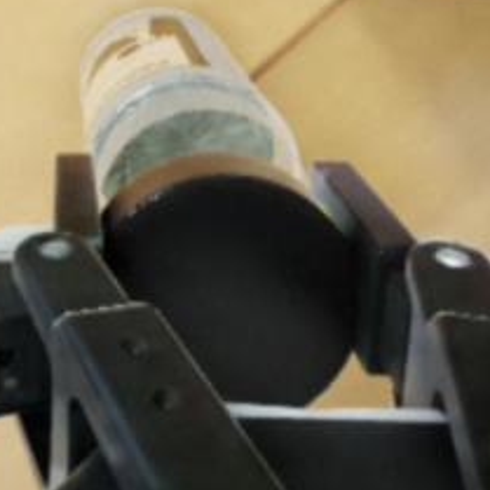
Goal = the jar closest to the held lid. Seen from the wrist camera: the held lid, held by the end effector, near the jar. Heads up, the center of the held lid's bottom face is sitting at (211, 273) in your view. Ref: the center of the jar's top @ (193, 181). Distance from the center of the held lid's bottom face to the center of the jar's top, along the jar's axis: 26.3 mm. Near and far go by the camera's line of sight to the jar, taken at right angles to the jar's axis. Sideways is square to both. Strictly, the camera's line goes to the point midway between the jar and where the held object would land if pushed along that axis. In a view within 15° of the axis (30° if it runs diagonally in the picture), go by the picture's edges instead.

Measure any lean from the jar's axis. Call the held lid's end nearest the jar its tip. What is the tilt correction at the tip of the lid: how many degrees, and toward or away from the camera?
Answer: 2° toward the camera

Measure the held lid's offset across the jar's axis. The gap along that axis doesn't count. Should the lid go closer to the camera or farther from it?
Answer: Closer

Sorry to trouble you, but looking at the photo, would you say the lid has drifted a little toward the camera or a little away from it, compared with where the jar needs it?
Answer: away

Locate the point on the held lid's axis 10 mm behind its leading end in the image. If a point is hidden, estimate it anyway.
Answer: (221, 301)

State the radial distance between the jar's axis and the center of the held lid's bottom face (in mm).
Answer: 6.0
